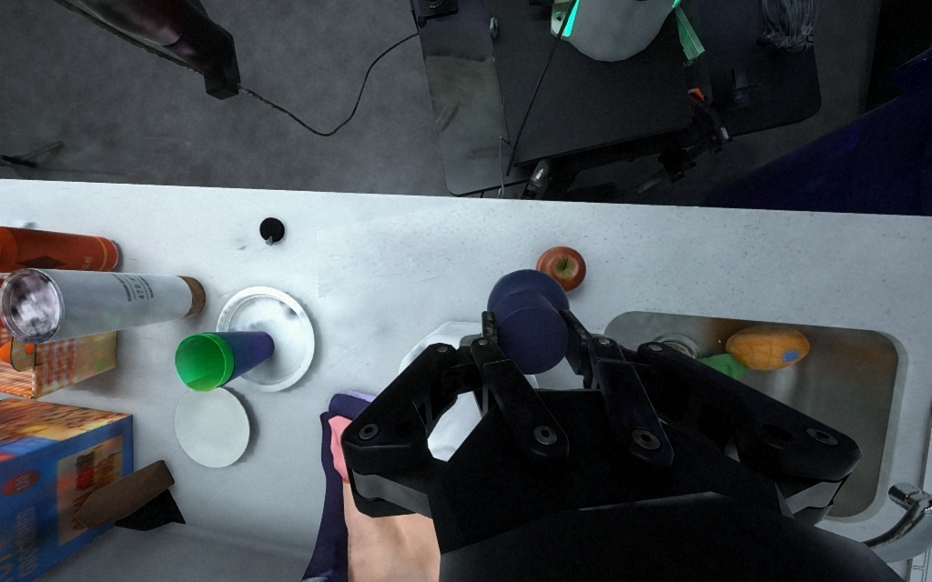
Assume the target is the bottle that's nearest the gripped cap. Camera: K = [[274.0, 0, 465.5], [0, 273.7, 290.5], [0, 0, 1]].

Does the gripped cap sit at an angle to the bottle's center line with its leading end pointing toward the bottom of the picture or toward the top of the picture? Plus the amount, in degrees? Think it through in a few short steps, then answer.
Leading end at (522, 322)
20 mm back along its center line: (528, 336)
If it were straight, that would be at (526, 327)
The difference has a component of 8.7 px toward the bottom of the picture
At about 1.73 px/mm, that's 8.7 / 1.73 = 5.0 mm
Its tail end leans asin(5.0 / 20) = 14° that way, so its leading end points toward the top of the picture
So: up, 14 degrees
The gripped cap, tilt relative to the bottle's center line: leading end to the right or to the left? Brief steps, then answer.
Leading end at (522, 322)
20 mm back along its center line: (528, 336)
If it were straight, that would be at (526, 327)
The difference has a component of 2.9 px to the right
At about 1.78 px/mm, that's 2.9 / 1.78 = 1.6 mm
Its tail end leans asin(1.6 / 20) = 5° that way, so its leading end points to the left
So: left
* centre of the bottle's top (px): (534, 317)
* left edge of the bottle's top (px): (508, 316)
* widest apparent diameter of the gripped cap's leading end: 67 px
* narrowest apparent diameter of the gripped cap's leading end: 60 px
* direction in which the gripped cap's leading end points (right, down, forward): [0.03, -0.30, 0.95]
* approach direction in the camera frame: [0.12, -0.05, 0.99]
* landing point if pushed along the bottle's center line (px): (519, 316)
